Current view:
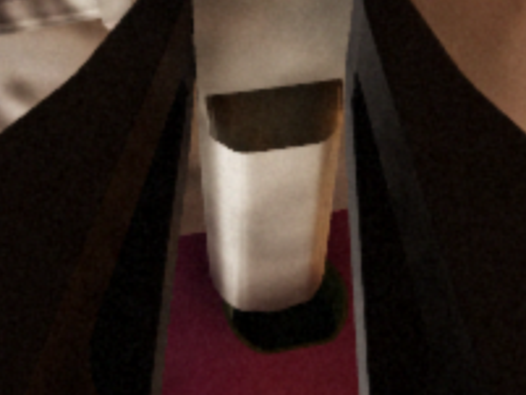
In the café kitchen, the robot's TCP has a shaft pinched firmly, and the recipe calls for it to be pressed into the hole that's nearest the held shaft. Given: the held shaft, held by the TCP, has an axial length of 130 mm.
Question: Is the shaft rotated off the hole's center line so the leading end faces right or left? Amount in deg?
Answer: 0.6° right
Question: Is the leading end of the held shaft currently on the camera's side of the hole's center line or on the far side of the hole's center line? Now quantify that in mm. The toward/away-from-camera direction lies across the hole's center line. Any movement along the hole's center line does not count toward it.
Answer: 4.7 mm to the far side
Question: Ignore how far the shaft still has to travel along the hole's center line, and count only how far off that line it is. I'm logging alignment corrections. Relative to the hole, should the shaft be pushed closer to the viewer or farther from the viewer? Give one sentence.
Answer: It should be pushed closer to the viewer.
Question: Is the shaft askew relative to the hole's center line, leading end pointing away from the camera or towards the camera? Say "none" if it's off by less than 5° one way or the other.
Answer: Towards
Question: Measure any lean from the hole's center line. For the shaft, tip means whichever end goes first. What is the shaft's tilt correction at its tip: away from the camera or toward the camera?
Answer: The tip needs 11.4° away from the camera.
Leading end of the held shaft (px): (266, 270)
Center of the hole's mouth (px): (286, 300)
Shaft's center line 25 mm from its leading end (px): (267, 197)
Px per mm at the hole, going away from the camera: 5.2
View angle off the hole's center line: 14.7°
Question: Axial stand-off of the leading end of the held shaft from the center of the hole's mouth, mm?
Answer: Unclear from nearly end-on: roughly 0 to 9 mm. A side view would settle it.
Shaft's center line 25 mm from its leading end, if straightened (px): (267, 225)
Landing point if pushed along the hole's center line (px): (266, 275)
